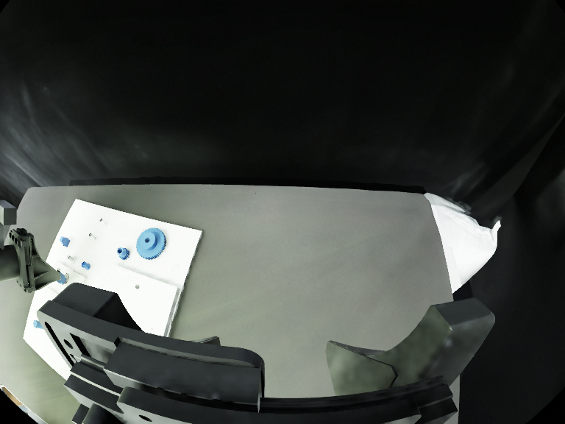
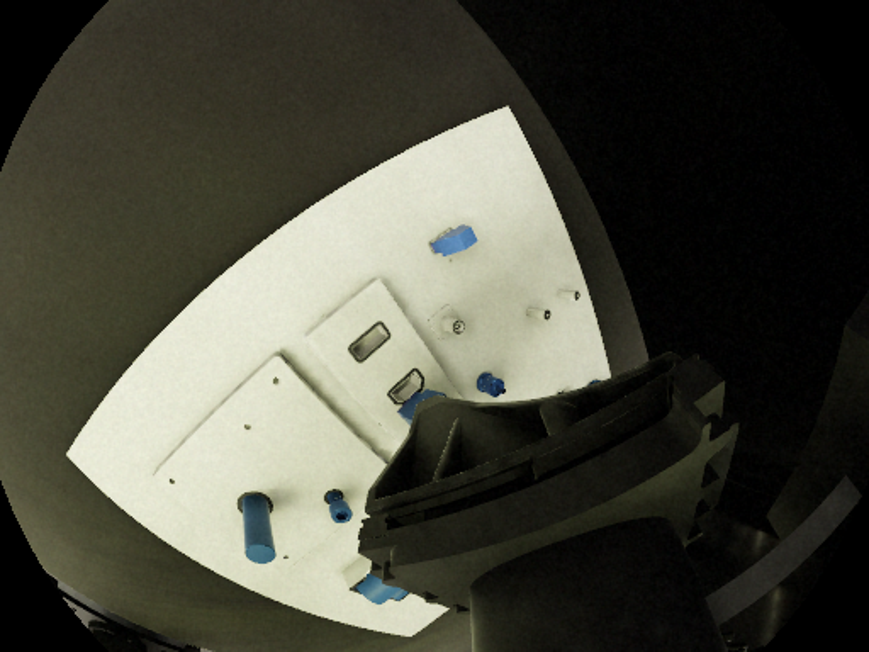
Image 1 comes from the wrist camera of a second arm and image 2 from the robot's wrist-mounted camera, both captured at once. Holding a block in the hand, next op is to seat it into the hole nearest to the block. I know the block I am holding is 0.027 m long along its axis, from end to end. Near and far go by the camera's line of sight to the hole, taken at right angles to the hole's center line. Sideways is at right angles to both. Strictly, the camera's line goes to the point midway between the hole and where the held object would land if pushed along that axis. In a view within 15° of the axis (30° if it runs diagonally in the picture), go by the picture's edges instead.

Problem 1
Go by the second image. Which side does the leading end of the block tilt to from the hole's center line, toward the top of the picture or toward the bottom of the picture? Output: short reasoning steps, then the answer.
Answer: Leading end at (409, 406)
10 mm back along its center line: (419, 409)
If it were straight, that would be at (417, 412)
The difference has a component of 3.9 px toward the top of the picture
At about 1.82 px/mm, that's 3.9 / 1.82 = 2.1 mm
Its rear end leans asin(2.1 / 10) = 12° that way, so its leading end points toward the bottom of the picture
Answer: down
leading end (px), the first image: (64, 281)
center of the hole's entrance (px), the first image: (66, 278)
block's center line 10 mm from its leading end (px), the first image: (61, 279)
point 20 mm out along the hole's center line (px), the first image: (59, 275)
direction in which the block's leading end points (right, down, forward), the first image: [-0.01, 0.68, 0.73]
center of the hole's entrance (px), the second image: (407, 388)
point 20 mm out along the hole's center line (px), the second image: (423, 400)
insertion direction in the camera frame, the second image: [-0.50, -0.16, 0.85]
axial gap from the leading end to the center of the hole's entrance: 6.7 mm
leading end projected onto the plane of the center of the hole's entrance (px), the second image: (404, 402)
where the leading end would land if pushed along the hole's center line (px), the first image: (66, 282)
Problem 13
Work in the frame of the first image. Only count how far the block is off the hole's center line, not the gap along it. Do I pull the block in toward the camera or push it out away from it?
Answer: Push it out away from the camera, 4.9 mm.
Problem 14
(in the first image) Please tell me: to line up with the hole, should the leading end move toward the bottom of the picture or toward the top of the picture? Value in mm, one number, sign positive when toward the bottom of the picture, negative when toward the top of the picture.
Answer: -6.8
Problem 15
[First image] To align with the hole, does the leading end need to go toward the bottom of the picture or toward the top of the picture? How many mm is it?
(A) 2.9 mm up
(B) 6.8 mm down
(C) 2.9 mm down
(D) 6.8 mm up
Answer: D
